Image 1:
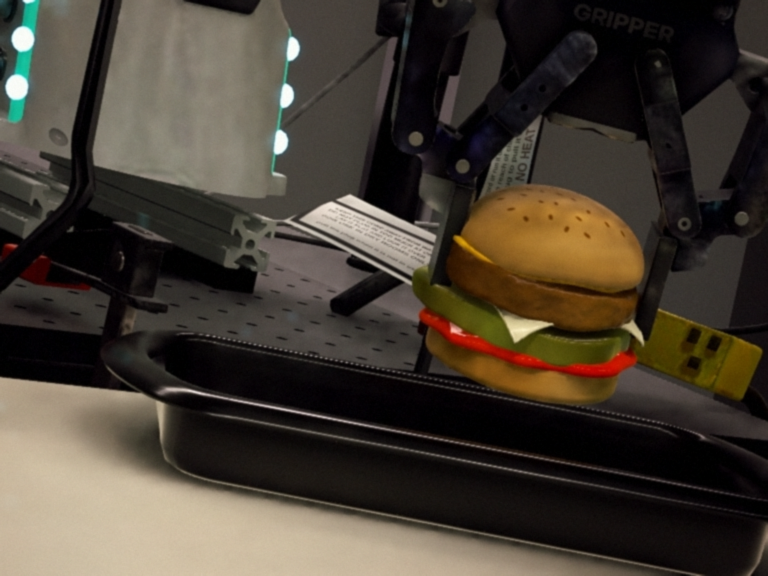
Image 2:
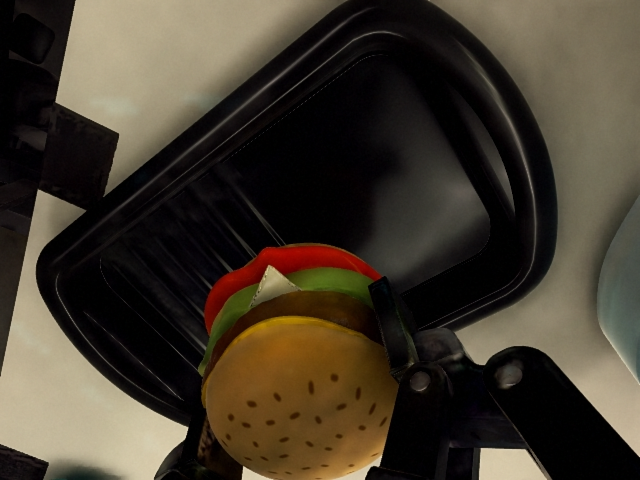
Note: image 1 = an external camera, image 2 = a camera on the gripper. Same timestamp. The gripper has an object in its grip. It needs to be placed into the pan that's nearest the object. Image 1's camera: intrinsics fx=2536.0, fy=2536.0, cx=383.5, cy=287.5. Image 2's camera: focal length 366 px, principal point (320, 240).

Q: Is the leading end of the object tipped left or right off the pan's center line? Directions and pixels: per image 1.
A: Left

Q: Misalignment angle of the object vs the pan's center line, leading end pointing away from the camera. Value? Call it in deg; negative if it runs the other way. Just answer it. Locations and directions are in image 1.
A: 10.3

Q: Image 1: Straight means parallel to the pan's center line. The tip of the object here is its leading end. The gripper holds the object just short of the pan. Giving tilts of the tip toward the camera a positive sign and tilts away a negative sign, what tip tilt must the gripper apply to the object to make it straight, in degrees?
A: +10.3°

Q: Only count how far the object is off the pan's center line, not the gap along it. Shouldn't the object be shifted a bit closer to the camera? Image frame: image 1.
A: No

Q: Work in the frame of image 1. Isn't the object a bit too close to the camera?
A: Yes
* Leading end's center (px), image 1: (518, 368)
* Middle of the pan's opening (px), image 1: (463, 412)
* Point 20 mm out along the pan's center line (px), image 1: (475, 358)
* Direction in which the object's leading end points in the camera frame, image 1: [-0.24, 0.93, 0.28]
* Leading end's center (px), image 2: (307, 307)
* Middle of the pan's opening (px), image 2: (275, 280)
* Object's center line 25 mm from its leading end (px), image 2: (309, 354)
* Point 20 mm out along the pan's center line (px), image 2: (267, 303)
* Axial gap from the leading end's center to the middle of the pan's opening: 20.6 mm
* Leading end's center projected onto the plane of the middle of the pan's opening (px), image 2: (311, 283)
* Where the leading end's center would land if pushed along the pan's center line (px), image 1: (505, 425)

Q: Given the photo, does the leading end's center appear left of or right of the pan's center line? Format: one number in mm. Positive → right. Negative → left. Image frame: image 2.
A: 17.2

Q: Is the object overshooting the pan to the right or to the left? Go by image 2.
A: right
